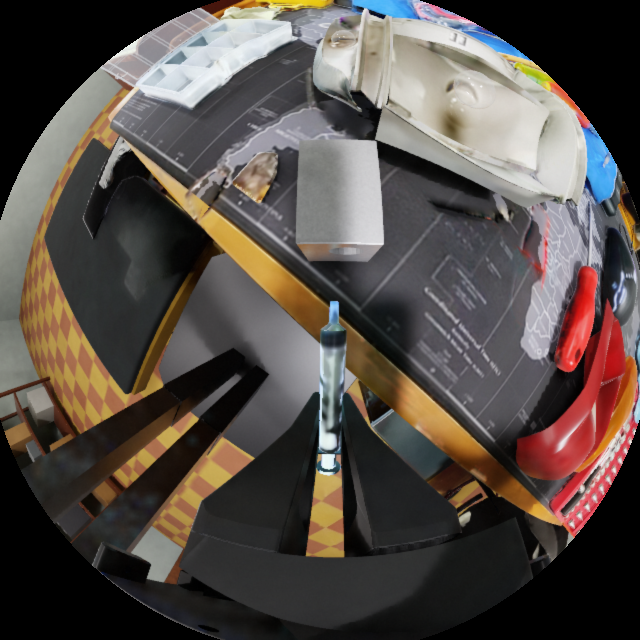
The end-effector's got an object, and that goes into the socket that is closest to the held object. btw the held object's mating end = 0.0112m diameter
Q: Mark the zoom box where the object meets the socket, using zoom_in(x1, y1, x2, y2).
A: zoom_in(180, 200, 410, 430)
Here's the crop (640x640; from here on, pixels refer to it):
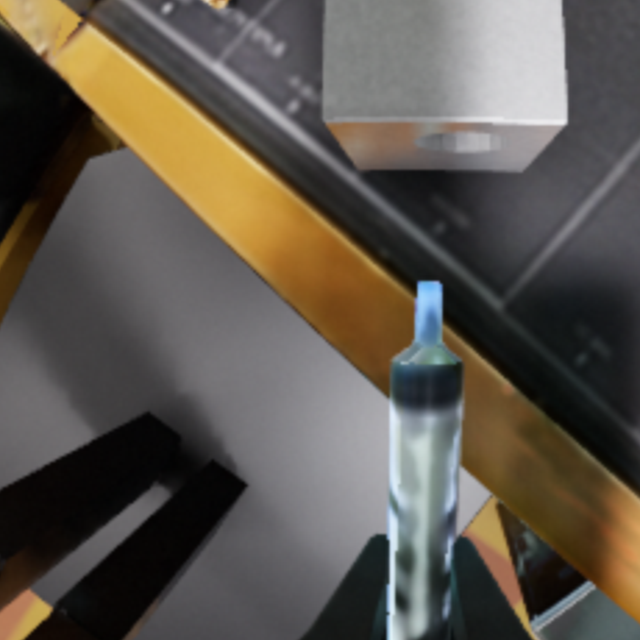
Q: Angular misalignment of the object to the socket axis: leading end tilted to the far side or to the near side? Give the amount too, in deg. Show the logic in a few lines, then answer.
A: If it were straight, the object would be seen about 91° from end-on
It's seen about 91° from end-on
Its tail end leans 91 - 91 = 0°
Final answer: 0 deg
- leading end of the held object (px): [429, 281]
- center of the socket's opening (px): [463, 142]
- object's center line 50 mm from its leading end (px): [420, 583]
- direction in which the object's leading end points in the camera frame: [0.02, -0.99, -0.10]
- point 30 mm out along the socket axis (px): [462, 337]
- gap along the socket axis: 21.4 mm
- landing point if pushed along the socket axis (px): [429, 142]
